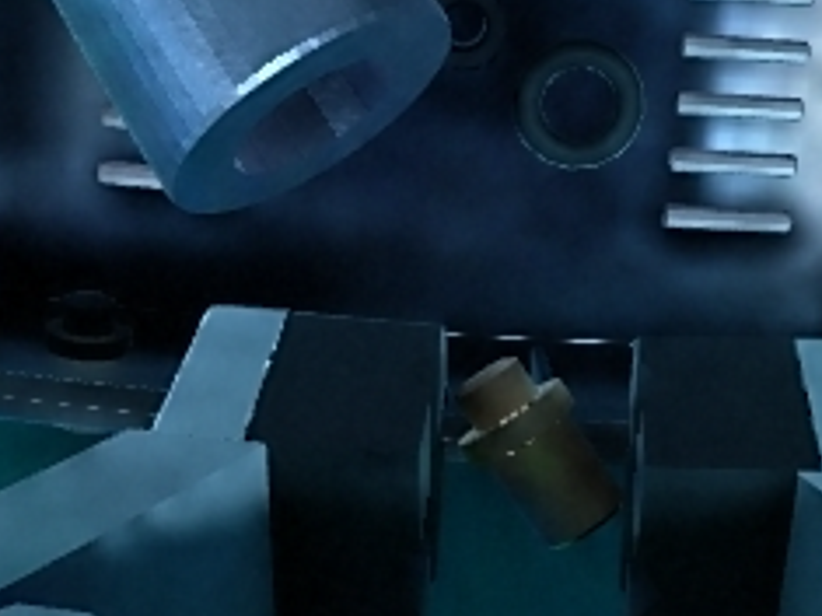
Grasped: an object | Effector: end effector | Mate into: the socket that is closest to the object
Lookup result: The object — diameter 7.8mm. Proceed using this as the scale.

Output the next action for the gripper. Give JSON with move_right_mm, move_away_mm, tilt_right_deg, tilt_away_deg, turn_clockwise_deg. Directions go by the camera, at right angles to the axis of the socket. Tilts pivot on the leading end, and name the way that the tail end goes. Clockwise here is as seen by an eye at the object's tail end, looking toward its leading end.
{"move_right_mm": 0.4, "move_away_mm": -1.7, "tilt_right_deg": 1, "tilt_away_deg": -14, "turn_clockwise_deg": 0}
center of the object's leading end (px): (481, 372)
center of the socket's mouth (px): (315, 117)
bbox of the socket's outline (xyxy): [235, 59, 393, 173]
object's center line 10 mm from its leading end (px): (570, 500)
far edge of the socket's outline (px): (331, 142)
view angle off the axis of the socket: 71°
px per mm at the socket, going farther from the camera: 5.1
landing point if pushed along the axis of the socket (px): (315, 127)
